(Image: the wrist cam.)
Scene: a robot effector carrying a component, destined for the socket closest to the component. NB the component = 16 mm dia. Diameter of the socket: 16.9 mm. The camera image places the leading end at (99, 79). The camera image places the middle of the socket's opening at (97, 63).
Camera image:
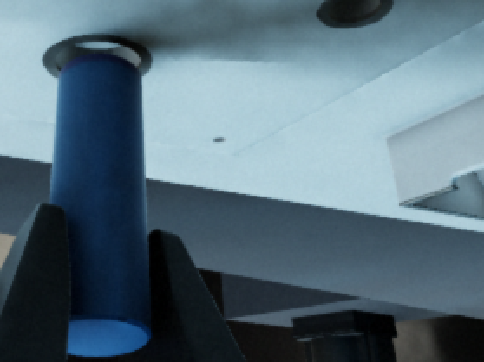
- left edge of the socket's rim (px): (54, 62)
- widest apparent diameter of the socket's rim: 85 px
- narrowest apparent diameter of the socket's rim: 40 px
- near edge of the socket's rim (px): (97, 41)
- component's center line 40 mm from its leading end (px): (96, 278)
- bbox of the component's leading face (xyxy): [58, 51, 141, 105]
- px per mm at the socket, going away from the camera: 2.4
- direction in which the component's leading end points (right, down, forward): [0.00, -0.75, 0.66]
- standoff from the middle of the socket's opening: 5 mm
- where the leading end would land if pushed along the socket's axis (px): (100, 56)
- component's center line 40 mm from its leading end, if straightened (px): (98, 296)
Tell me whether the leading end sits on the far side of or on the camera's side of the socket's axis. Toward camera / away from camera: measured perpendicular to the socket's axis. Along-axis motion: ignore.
camera's side
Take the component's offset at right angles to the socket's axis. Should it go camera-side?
No.
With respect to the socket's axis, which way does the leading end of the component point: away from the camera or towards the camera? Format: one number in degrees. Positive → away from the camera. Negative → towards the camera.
+13
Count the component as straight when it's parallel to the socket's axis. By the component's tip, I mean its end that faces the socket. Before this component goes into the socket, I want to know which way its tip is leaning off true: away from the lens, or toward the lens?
Away from the lens
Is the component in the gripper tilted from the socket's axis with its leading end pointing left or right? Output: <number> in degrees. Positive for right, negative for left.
0
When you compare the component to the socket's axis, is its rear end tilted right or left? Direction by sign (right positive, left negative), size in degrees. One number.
0
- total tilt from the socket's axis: 13°
